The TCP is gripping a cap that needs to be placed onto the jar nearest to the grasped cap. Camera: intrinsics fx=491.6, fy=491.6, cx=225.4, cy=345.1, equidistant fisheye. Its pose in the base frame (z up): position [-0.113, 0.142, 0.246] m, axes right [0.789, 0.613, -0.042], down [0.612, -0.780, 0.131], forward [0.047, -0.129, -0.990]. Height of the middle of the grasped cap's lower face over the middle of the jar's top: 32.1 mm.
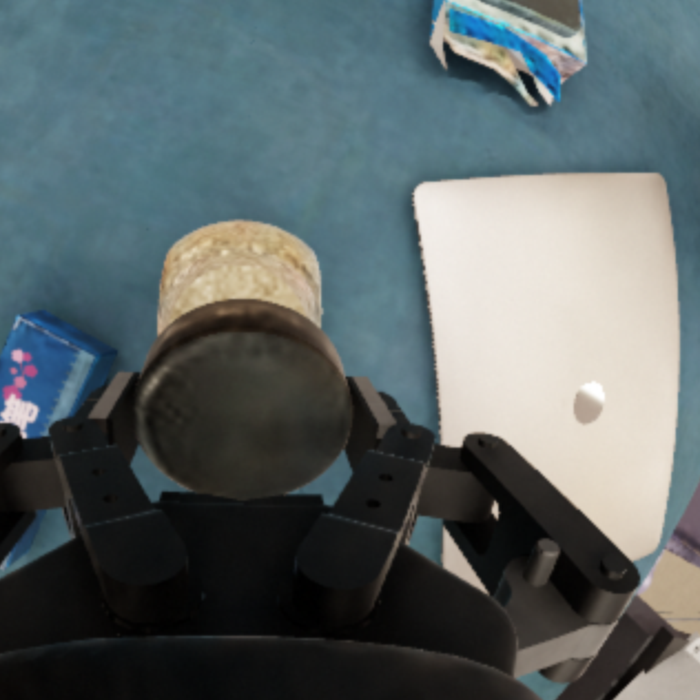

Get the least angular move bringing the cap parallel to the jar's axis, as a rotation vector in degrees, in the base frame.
[-18, -14, 0]

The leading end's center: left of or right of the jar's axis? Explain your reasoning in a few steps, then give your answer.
Leading end at (242, 390), jar at (238, 336)
Gap along the axis ≈ 32.1 mm
Pushed straight on, it lands at (243, 372)
Its miss has a component of 5.3 px right
Scale that way ≈ 2.6 px/mm
Offset = 5.3 / 2.6 = 2.0 mm
So: right

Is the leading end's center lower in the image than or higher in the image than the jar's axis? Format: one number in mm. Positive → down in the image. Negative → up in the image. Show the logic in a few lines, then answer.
Leading end at (242, 390), jar at (238, 336)
Gap along the axis ≈ 32.1 mm
Pushed straight on, it lands at (243, 372)
Its miss has a component of 35.9 px down in the image
Scale that way ≈ 2.57 px/mm
Offset = 35.9 / 2.57 = 14.0 mm
So: 14.0

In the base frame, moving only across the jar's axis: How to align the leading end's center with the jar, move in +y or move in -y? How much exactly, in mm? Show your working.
Move right ≈ -2.0 mm, along [0.79, 0.61, 0.00]
Move down in the image ≈ -13.9 mm, along [0.61, -0.79, 0.00]
y: -2.0 × 0.61 + -13.9 × -0.79 = 9.8 mm
So: +y, 9.8 mm

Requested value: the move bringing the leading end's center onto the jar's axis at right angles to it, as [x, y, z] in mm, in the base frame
[-10.2, 9.8, 0.0]

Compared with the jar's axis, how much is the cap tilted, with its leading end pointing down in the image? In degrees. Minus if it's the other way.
-23

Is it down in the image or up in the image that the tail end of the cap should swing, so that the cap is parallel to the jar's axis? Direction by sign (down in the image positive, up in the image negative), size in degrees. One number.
-23

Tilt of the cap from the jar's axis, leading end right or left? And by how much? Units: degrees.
0°

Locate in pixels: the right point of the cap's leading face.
(343, 390)

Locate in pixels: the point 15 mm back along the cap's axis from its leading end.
(242, 419)

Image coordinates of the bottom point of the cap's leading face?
(242, 464)

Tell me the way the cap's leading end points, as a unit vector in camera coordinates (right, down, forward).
[0.04, -0.50, 0.86]

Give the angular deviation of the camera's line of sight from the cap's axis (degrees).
35°

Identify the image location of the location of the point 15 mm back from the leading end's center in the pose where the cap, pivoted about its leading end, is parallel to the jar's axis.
(242, 402)
